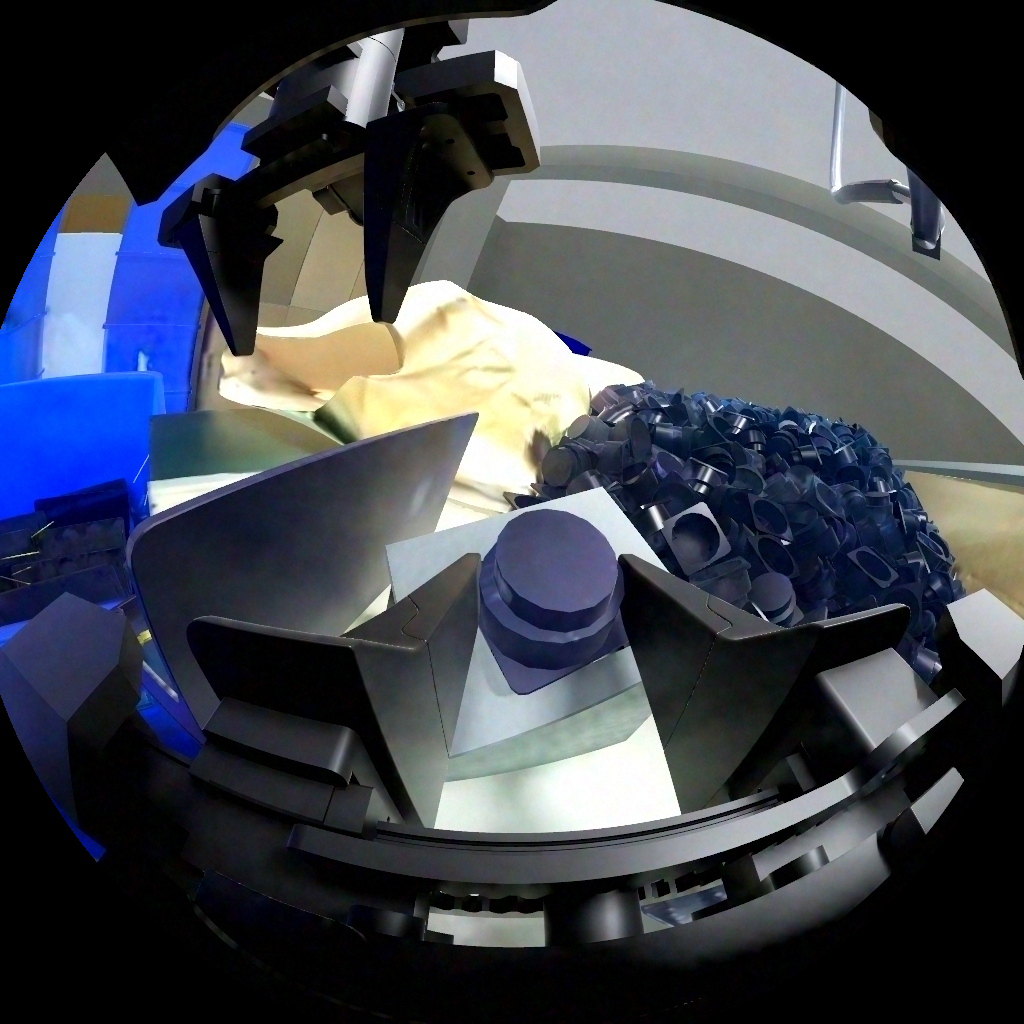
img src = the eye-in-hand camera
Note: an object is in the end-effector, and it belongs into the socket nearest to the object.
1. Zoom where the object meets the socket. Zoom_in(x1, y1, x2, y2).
zoom_in(280, 440, 670, 830)
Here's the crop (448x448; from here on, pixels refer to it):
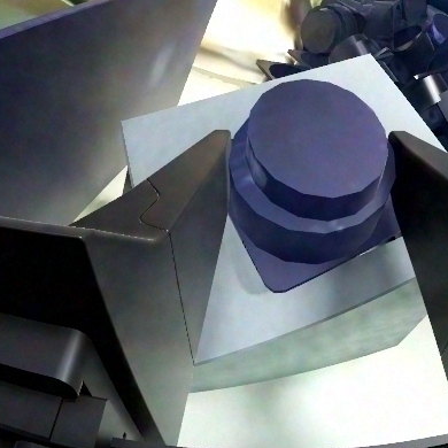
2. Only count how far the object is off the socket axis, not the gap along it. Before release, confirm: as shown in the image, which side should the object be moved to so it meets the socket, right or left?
Left
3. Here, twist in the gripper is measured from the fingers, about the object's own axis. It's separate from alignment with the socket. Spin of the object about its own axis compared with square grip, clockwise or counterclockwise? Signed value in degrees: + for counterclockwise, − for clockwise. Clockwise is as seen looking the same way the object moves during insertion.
27
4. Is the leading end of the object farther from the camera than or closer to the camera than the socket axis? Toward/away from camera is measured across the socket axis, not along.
Closer
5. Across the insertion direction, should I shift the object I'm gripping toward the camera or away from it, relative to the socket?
I should shift it away from the camera.
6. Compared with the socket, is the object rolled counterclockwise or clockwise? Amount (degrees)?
5 deg counterclockwise
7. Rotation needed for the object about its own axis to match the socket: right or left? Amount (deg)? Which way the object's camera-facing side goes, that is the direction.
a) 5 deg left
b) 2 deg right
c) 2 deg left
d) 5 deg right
a
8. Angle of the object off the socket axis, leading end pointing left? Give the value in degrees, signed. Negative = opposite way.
1
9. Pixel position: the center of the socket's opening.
(297, 191)
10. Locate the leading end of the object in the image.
(306, 197)
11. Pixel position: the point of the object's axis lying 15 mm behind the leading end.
(311, 167)
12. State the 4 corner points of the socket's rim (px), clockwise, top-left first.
(191, 150), (335, 107), (414, 230), (245, 299)
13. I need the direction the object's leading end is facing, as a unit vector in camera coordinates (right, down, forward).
[-0.01, 0.71, 0.70]
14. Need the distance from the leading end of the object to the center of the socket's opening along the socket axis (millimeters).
1
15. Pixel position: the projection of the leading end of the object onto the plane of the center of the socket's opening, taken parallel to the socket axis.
(306, 199)
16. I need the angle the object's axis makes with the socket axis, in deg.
1
